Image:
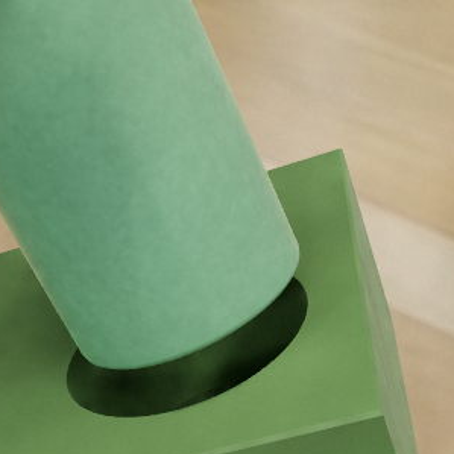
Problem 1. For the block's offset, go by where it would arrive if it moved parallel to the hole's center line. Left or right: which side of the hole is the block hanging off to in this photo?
right

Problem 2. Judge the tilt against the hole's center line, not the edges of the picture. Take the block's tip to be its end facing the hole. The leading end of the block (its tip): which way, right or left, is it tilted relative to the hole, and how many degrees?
Right, 4°

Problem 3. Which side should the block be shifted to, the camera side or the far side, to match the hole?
The camera side, 0.8 mm.

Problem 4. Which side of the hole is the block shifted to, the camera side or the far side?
The far side, 0.8 mm.

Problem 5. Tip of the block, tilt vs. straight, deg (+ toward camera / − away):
3°
